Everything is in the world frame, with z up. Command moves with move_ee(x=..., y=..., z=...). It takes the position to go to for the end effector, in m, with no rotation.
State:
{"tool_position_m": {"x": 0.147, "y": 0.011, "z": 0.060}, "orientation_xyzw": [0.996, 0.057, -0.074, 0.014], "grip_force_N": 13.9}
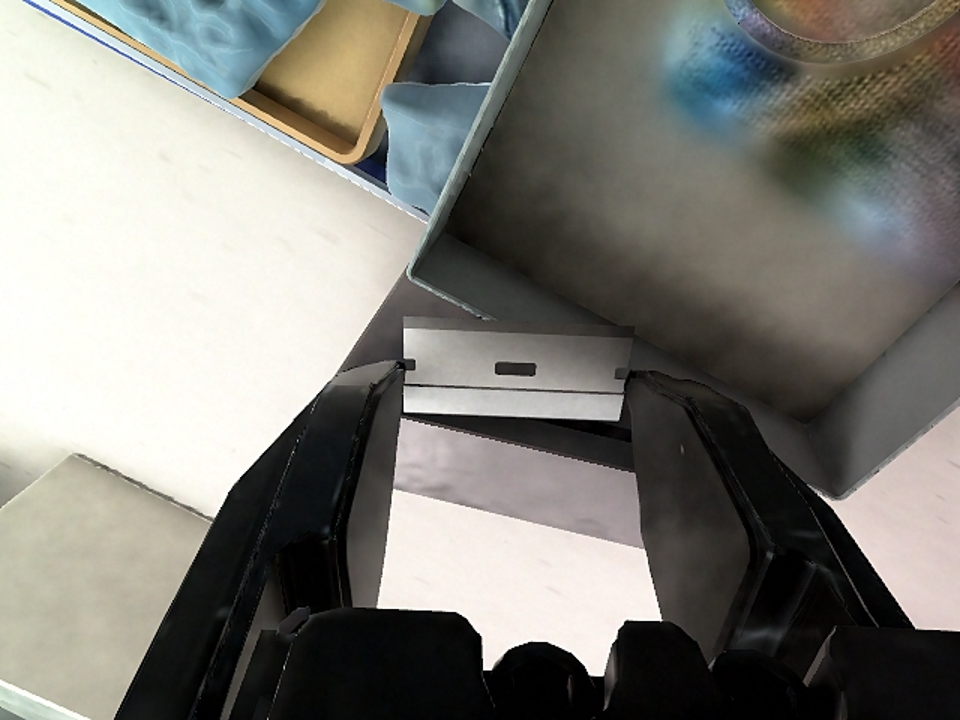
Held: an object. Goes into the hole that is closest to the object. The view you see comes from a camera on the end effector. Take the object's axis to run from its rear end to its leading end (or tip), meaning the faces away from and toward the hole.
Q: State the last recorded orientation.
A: [0.996, 0.057, -0.074, 0.014]
